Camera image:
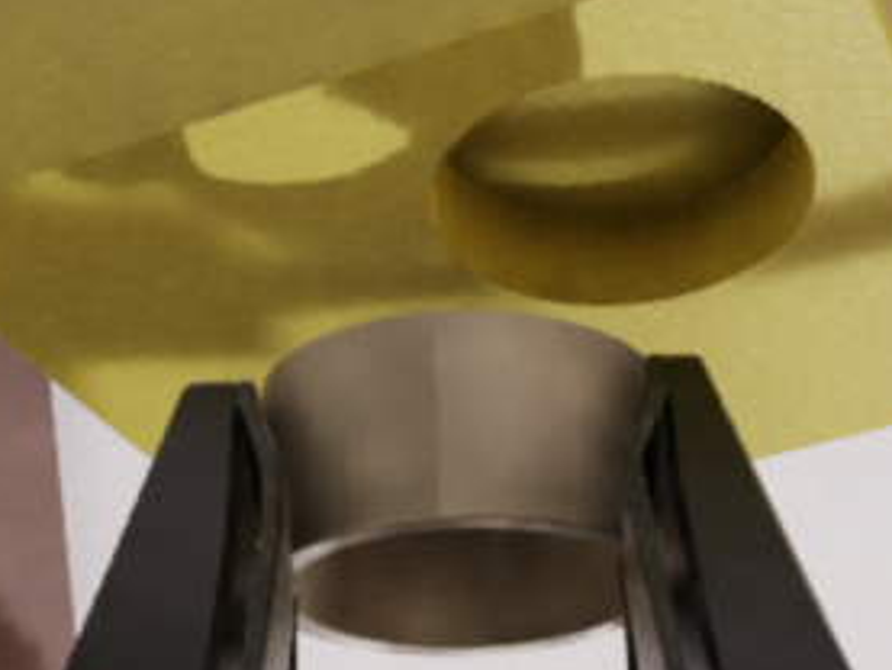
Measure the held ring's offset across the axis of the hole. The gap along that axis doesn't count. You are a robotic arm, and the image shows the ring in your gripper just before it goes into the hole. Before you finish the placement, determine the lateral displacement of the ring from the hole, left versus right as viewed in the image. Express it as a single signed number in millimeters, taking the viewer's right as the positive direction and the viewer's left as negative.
-11 mm
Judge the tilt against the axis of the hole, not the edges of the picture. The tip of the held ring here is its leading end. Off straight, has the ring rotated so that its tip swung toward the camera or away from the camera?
Toward the camera
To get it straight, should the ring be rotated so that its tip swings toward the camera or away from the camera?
Away from the camera
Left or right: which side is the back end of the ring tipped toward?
Left
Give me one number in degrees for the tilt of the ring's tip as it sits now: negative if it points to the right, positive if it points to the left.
-2°
